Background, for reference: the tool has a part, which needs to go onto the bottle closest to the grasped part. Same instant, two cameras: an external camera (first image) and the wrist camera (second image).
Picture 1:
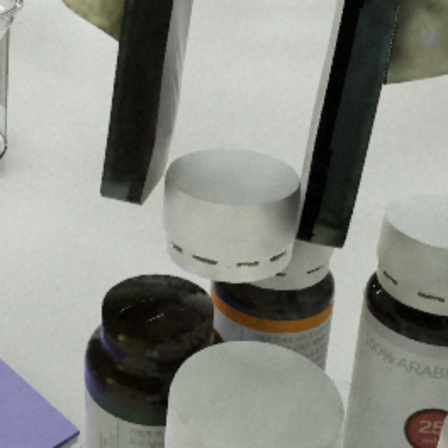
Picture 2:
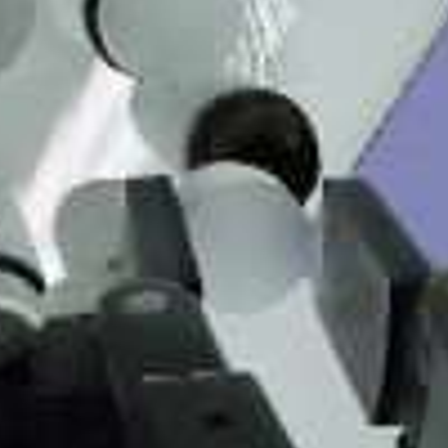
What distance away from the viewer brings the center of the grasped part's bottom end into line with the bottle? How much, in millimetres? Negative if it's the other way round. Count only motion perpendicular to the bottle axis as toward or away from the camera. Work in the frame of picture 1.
-5.8
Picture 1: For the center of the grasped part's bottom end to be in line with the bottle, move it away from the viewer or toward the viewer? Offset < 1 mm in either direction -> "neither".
toward
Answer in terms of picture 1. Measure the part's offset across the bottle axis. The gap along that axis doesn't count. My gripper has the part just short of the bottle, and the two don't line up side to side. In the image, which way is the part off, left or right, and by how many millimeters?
Right, 10.9 mm
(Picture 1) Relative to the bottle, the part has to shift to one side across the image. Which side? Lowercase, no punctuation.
left
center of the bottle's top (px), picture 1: (158, 305)
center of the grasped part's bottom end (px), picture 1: (228, 247)
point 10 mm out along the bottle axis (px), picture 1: (159, 252)
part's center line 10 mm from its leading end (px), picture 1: (231, 193)
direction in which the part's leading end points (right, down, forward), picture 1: [-0.02, 0.93, 0.36]
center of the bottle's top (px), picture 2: (269, 167)
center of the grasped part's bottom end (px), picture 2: (222, 225)
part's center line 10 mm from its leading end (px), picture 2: (238, 242)
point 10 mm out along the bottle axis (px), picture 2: (287, 180)
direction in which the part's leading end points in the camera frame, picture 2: [-0.12, -0.09, 0.99]
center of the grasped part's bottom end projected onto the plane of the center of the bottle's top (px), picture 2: (210, 213)
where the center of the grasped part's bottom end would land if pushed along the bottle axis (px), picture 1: (225, 288)
